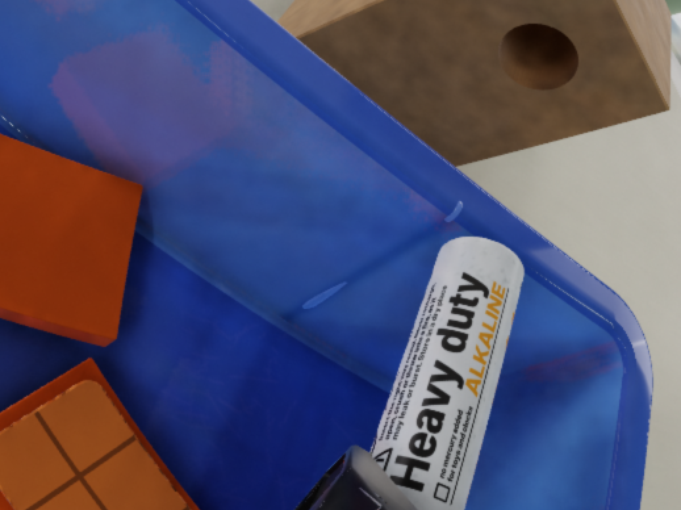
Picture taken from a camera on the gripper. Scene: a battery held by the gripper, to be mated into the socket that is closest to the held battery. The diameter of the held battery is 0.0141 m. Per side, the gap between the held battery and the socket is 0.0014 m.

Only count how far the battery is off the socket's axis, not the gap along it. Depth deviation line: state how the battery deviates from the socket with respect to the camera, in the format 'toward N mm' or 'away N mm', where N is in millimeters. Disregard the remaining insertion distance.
away 4.7 mm
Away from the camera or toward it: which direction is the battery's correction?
Toward the camera.
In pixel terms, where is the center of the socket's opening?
[538, 57]
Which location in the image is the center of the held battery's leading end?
[482, 261]
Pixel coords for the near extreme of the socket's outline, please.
[546, 25]
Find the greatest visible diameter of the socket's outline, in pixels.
81
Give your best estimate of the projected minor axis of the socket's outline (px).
65
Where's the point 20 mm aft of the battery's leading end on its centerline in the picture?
[450, 369]
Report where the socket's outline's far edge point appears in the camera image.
[529, 88]
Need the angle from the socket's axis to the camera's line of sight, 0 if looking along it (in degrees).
37
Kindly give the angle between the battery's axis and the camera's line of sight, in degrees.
55
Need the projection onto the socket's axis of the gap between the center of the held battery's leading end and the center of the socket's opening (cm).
4.95
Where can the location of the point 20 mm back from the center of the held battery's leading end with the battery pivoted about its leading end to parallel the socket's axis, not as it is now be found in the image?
[450, 368]
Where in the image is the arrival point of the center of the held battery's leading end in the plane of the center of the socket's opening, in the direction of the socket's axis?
[535, 75]
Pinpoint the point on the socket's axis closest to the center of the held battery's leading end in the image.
[484, 244]
